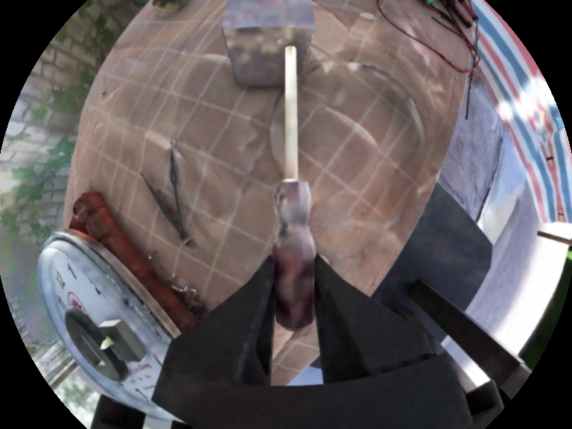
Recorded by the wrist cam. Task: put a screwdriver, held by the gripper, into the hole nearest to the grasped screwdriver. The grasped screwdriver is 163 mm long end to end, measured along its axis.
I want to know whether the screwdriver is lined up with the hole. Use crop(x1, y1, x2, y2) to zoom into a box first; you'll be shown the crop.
crop(220, 0, 320, 100)
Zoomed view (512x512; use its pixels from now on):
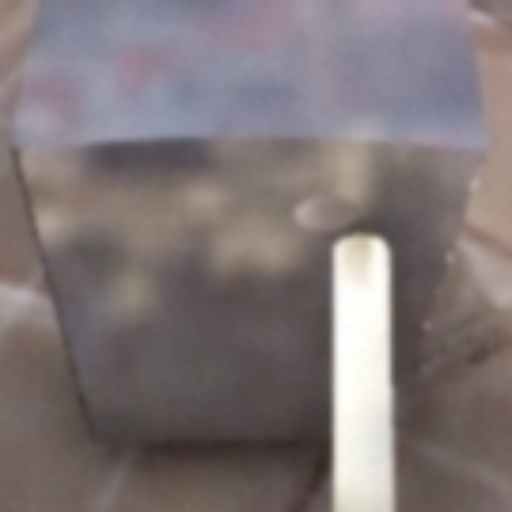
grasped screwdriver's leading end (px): (360, 250)
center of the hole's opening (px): (326, 213)
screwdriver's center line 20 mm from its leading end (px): (368, 379)
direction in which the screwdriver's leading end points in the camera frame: [-0.03, -0.99, -0.11]
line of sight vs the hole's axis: 49 deg
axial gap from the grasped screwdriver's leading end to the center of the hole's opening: 3.2 mm
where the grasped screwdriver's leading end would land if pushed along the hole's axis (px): (359, 231)
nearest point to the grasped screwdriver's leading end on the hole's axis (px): (326, 232)

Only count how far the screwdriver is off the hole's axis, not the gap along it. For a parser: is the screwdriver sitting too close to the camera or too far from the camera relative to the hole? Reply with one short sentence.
It is too far from the camera.
